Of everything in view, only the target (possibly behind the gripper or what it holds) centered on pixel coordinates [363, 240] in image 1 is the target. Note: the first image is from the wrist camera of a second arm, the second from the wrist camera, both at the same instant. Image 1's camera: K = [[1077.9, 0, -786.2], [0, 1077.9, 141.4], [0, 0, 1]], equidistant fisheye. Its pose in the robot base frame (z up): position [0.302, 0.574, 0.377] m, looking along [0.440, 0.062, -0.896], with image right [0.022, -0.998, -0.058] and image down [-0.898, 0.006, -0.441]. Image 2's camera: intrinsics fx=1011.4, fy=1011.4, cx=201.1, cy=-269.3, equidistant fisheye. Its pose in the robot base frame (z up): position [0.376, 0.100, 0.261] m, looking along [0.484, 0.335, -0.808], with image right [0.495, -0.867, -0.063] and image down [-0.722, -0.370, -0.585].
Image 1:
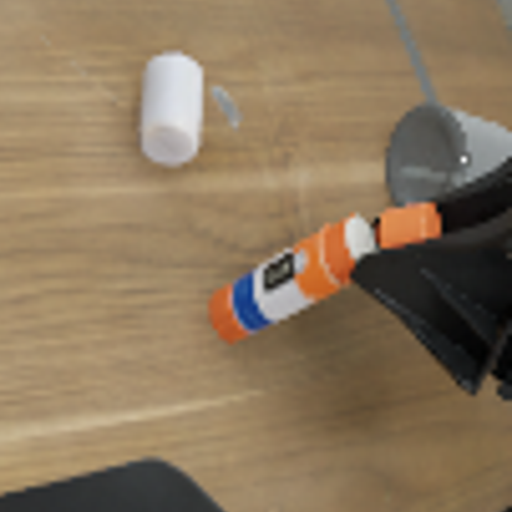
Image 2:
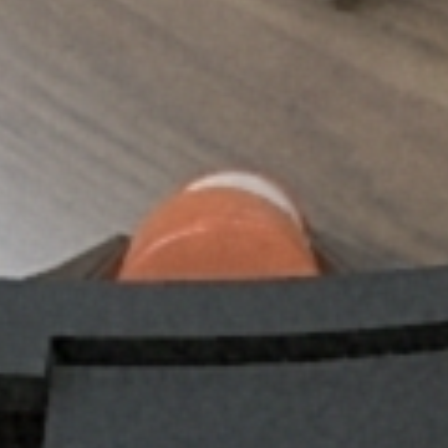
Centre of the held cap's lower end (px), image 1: (388, 243)
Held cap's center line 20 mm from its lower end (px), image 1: (426, 237)
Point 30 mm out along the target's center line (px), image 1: (411, 211)
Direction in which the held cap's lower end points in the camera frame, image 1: [-0.14, 0.18, 0.97]
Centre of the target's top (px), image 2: (231, 240)
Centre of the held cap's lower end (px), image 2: (219, 274)
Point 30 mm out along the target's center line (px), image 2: (223, 212)
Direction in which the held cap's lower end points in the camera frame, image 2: [0.02, 0.29, 0.96]

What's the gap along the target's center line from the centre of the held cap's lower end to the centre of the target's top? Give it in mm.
Can't tell exactly at this size: probably 3 to 59 mm. A closer look would help.
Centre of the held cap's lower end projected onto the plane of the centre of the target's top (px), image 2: (223, 281)
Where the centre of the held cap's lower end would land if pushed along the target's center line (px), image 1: (369, 254)

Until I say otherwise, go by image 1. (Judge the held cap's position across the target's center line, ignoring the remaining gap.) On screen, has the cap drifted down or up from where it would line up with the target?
Down

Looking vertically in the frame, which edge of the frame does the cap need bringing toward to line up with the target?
The top edge

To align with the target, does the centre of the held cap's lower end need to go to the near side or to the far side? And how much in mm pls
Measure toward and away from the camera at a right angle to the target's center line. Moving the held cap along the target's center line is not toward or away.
Near side, 0.9 mm

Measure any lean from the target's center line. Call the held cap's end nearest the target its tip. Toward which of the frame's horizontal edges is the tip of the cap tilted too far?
Toward the top edge

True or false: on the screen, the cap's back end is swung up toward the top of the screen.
False

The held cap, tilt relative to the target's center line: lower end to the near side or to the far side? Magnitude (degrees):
Near side, 9°
